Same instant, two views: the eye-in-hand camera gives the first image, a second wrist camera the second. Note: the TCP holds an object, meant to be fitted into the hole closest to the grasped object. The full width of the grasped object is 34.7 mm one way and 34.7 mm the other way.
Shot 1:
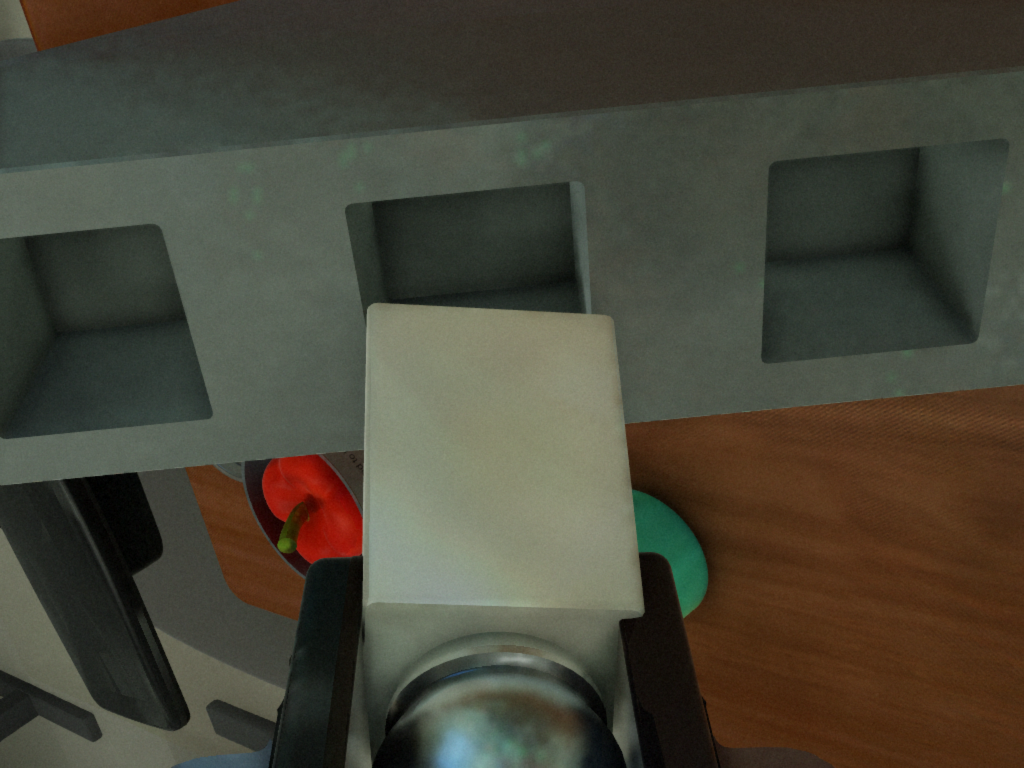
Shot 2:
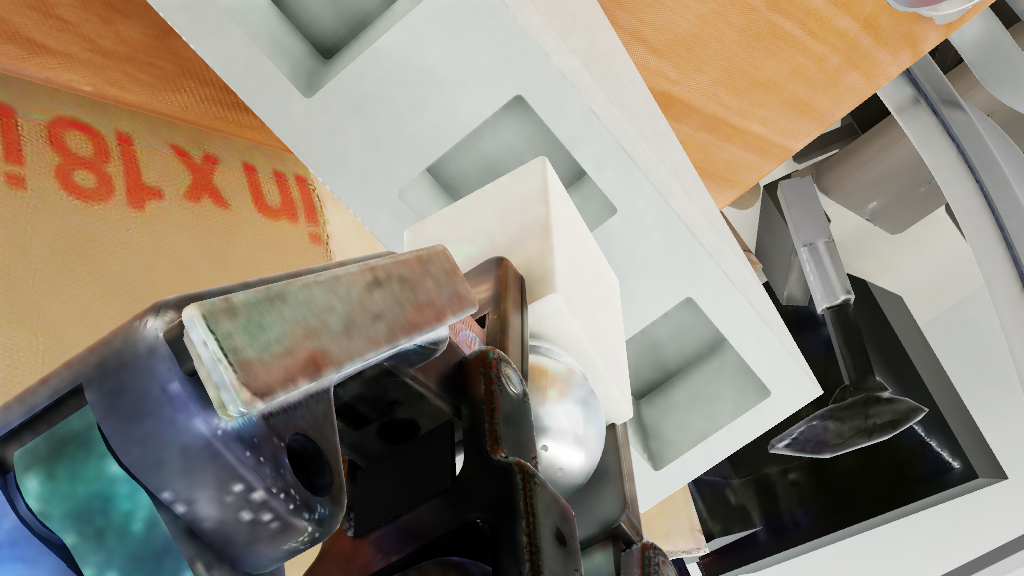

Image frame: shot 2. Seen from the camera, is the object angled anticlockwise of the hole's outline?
No
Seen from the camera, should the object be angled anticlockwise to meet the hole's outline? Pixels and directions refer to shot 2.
Yes
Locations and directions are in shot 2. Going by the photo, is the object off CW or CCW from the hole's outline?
It's off 10° CW.
